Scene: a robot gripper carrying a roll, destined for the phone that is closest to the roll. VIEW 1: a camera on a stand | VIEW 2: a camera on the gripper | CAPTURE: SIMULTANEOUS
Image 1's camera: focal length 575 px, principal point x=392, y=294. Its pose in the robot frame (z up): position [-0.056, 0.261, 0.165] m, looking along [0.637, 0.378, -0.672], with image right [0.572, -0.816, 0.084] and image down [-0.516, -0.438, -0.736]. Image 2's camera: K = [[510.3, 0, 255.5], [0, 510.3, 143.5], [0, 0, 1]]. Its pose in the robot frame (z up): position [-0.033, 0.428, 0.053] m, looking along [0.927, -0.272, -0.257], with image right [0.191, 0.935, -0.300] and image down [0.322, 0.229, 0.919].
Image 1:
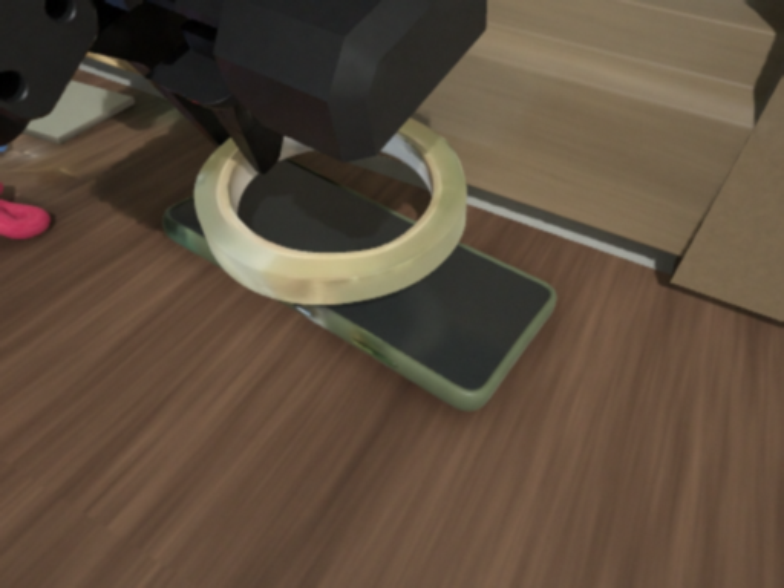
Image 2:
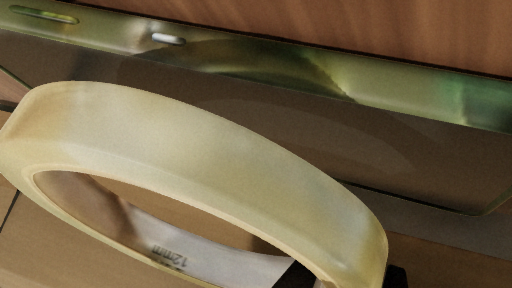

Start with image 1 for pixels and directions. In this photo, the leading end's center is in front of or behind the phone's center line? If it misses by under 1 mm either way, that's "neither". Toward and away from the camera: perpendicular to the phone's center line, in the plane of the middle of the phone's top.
In front
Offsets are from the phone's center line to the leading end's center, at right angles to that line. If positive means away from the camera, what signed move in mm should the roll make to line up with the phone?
+4.0 mm
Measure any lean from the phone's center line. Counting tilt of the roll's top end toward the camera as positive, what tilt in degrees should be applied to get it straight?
-9°
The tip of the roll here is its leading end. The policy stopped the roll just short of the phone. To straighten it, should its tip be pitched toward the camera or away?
Its tip should be pitched toward the camera.
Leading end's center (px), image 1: x=337, y=207
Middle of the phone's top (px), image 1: x=354, y=248
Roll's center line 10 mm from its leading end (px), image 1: x=334, y=188
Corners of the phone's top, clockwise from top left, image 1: x=153, y=213, x=275, y=151, x=566, y=286, x=479, y=403
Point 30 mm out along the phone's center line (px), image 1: x=357, y=189
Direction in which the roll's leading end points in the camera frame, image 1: [0.03, 0.62, 0.78]
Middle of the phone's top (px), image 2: x=220, y=122
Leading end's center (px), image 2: x=197, y=195
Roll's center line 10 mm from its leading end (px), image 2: x=183, y=229
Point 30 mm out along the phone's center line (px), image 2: x=186, y=220
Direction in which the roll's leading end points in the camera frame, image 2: [0.33, -0.84, 0.43]
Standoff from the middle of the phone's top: 23.6 mm
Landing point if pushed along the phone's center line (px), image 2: x=225, y=115
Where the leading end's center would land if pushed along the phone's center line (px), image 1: x=336, y=253
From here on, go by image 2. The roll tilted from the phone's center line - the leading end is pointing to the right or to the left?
Right
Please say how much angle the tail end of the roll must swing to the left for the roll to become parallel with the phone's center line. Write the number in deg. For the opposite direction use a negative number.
-4
